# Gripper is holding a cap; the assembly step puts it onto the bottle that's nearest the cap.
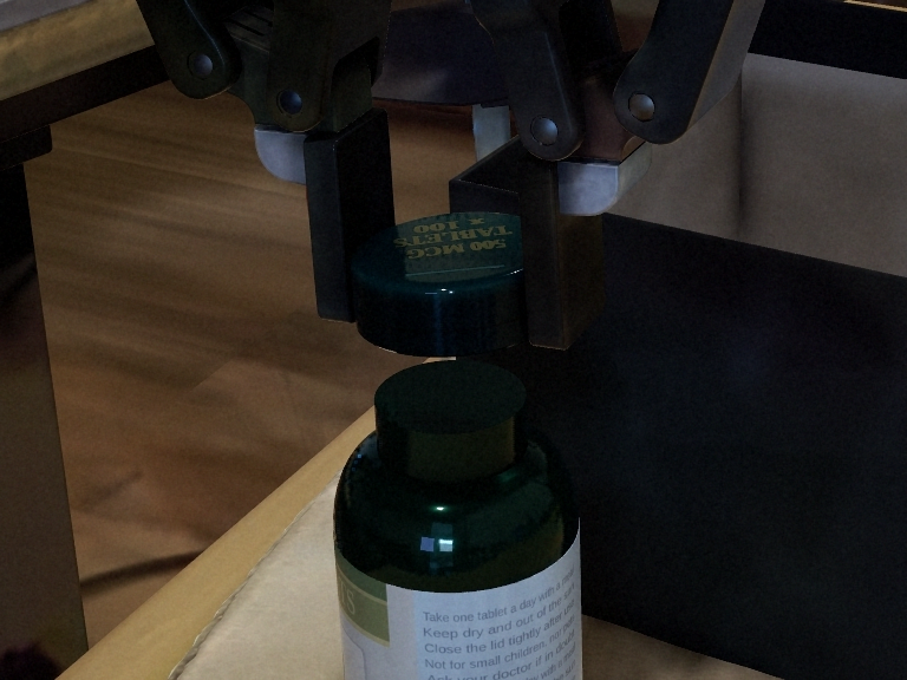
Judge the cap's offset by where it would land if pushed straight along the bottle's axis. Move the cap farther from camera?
Yes

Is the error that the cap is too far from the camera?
No

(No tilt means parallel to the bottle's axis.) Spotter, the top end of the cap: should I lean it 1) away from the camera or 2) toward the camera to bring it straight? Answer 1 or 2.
2

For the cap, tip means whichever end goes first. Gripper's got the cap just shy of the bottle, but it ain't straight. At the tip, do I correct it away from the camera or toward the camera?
Away

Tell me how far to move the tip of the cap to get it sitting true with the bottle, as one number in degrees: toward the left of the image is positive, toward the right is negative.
3°

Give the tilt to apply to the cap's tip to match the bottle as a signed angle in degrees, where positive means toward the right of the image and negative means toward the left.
-3°
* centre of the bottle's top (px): x=450, y=396
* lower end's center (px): x=460, y=315
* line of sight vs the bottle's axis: 61 degrees
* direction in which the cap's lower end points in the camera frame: [0.09, 0.91, 0.39]

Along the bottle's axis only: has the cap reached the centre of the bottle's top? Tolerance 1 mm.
no
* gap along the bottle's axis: 0.0242 m
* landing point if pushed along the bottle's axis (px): x=465, y=425
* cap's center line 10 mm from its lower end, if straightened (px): x=458, y=268
